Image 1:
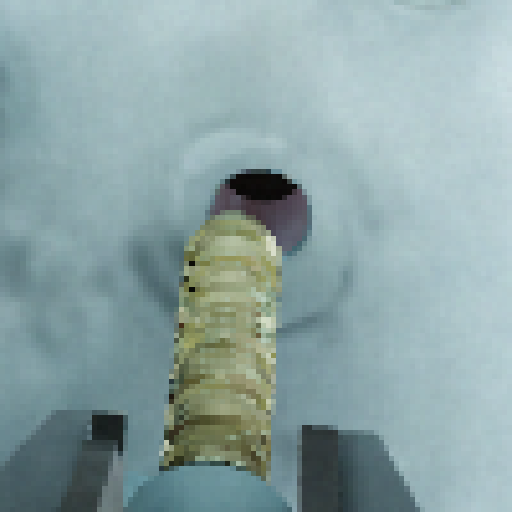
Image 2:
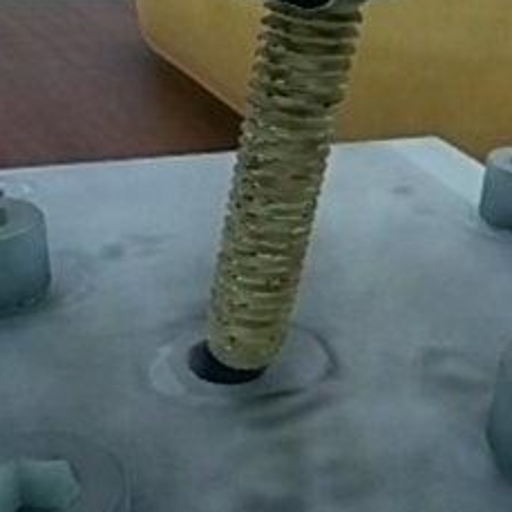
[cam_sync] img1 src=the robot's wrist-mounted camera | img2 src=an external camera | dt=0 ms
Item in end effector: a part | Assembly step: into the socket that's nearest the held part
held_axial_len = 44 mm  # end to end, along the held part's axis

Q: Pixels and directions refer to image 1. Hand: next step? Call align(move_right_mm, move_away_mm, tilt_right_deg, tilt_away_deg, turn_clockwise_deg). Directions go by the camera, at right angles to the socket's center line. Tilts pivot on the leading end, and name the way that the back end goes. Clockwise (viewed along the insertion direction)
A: align(2.1, -1.6, 0, -9, 0)
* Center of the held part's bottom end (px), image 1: [231, 244]
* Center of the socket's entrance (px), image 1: [259, 216]
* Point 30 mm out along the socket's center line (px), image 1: [249, 392]
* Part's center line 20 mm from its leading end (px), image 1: [219, 395]
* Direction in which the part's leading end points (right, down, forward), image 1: [0.08, -0.42, 0.91]
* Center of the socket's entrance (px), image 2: [229, 359]
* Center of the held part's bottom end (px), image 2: [242, 352]
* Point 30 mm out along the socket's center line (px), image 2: [233, 58]
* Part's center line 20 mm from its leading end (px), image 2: [282, 161]
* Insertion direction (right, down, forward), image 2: [-0.06, 0.88, 0.47]
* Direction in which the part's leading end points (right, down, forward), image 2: [-0.22, 0.86, 0.46]
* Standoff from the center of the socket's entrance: 2.4 mm
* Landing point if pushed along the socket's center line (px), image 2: [241, 372]
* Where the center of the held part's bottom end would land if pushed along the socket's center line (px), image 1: [232, 232]
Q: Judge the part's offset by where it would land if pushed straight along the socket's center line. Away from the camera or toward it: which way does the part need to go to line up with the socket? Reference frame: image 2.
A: away
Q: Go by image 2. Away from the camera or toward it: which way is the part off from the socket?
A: toward
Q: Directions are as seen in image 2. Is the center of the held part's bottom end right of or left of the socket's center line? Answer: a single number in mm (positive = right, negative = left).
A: 1.3
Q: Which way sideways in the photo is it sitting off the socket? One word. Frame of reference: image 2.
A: right
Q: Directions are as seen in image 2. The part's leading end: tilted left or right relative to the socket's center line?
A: Left
